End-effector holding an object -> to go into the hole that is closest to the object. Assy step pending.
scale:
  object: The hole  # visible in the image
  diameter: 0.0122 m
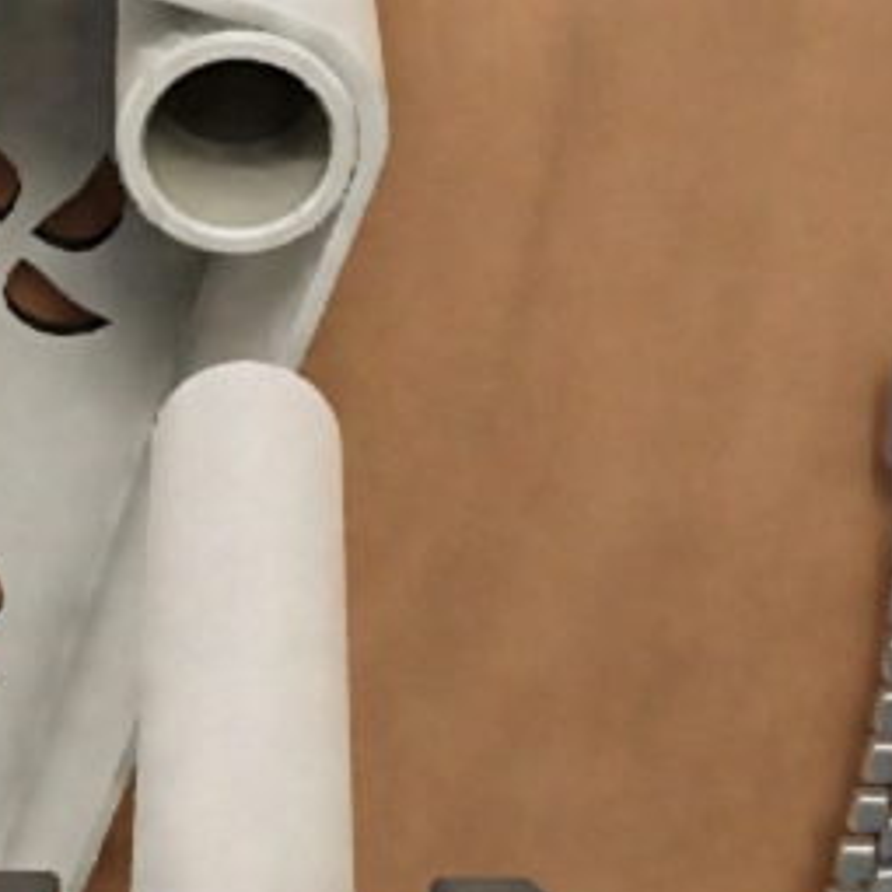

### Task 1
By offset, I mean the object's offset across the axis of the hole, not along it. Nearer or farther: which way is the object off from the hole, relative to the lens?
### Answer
Farther
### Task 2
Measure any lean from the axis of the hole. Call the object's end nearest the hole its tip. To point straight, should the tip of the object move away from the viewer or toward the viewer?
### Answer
toward
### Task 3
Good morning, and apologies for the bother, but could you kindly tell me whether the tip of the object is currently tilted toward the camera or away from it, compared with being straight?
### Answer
Away
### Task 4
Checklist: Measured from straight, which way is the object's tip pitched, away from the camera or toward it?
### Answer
The tip is pitched 9° away from the camera.
